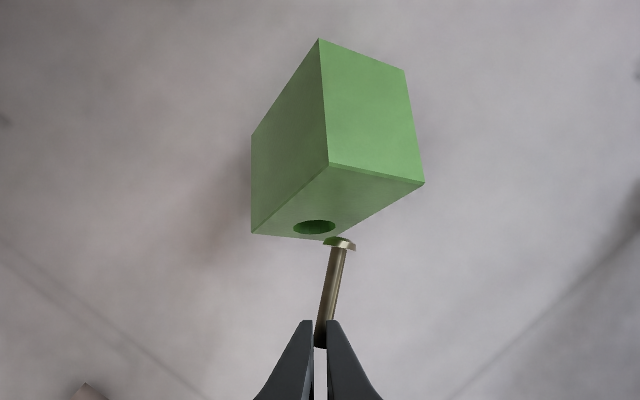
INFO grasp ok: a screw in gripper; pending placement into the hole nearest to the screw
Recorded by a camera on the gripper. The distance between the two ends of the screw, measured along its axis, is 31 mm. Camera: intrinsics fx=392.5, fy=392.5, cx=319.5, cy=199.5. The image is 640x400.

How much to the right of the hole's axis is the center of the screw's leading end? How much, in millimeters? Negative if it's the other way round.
8
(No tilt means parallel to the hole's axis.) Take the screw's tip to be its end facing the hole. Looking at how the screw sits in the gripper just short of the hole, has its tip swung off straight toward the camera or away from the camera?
Its tip has swung 13° toward the camera.
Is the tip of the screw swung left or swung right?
It's swung right.
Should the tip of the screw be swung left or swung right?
It should be swung left.
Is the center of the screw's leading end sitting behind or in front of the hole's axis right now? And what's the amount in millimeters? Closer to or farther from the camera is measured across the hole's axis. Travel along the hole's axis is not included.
In front, 3 mm
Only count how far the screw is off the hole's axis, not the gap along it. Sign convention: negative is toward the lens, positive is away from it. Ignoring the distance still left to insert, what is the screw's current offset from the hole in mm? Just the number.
-3
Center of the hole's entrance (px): x=314, y=227
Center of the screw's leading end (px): x=341, y=238
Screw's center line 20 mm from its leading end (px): x=327, y=306
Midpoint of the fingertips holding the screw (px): x=319, y=336
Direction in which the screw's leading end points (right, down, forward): [0.21, -0.96, 0.17]
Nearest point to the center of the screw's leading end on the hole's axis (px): x=315, y=242
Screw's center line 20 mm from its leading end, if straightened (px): x=347, y=308
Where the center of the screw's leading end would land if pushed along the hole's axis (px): x=339, y=222
